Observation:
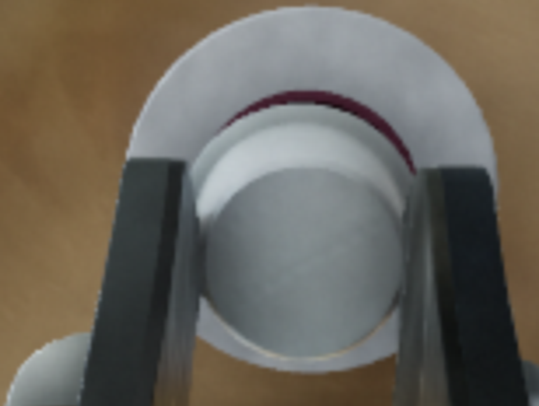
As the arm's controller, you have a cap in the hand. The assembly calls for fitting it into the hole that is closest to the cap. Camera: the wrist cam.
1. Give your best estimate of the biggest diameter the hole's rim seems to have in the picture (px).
206
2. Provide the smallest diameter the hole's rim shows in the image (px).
200
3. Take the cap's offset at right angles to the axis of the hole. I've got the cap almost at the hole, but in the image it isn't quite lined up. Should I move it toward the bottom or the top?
bottom
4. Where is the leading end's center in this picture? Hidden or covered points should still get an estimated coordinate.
(299, 228)
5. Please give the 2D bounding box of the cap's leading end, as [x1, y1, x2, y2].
[178, 103, 421, 342]
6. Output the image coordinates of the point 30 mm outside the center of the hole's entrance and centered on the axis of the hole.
(299, 250)
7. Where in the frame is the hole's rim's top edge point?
(307, 100)
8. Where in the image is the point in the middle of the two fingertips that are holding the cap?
(304, 193)
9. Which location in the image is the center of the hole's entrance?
(305, 205)
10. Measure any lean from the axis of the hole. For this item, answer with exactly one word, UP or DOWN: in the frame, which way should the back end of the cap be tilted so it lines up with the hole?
DOWN
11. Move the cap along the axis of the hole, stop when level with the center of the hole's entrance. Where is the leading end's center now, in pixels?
(304, 196)
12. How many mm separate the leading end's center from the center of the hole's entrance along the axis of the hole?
Can't tell exactly from nearly end-on: probably 13 to 27 mm. A look from the side would settle it.
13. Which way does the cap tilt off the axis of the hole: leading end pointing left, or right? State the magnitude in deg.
3.6° left
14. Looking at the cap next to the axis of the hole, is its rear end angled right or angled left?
right
